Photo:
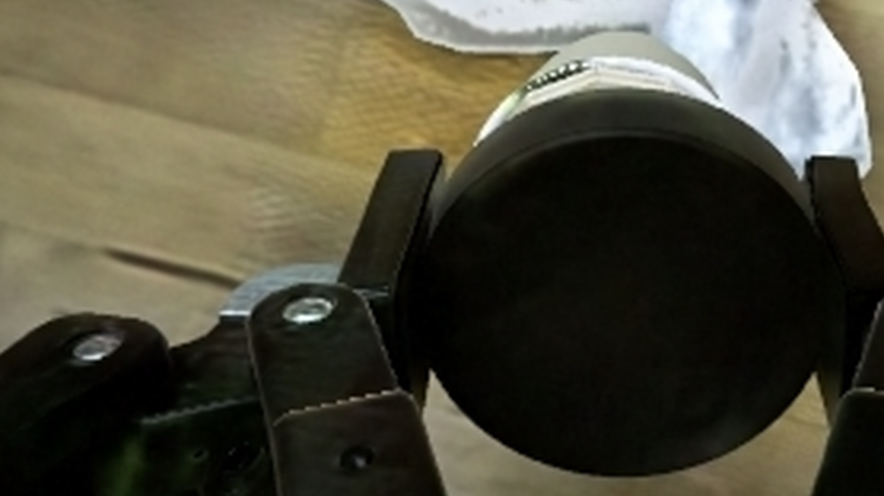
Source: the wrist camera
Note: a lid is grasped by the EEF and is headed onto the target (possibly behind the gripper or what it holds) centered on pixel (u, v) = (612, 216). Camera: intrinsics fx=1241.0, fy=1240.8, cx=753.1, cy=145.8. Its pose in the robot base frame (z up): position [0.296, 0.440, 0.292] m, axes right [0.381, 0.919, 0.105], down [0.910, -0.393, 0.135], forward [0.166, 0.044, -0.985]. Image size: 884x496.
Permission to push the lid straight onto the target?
Not yet. Swing the lid's tail end 17.4° up in the image, pivoting on its leading end. Move the lid 2.0 mm left. Then push it straight on.

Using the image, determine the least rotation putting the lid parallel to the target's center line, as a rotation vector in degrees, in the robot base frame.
[-7, -16, 0]

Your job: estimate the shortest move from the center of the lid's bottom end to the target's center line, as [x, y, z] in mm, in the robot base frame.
[-1.1, -1.7, 0.0]

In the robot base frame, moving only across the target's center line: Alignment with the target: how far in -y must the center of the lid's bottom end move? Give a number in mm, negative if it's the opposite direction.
1.7

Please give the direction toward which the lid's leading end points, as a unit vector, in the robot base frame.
[-0.27, 0.12, -0.95]
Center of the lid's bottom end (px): (626, 262)
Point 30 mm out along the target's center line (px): (611, 259)
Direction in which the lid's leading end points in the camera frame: [-0.09, -0.43, 0.90]
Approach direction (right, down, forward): [-0.11, -0.14, 0.99]
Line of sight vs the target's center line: 11.0°

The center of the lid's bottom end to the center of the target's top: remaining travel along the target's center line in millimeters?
Unclear when looking along the axis: roughly 23 to 44 mm. A side view would settle it.
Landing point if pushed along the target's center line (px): (625, 218)
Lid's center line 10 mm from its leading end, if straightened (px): (627, 281)
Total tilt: 17.4°
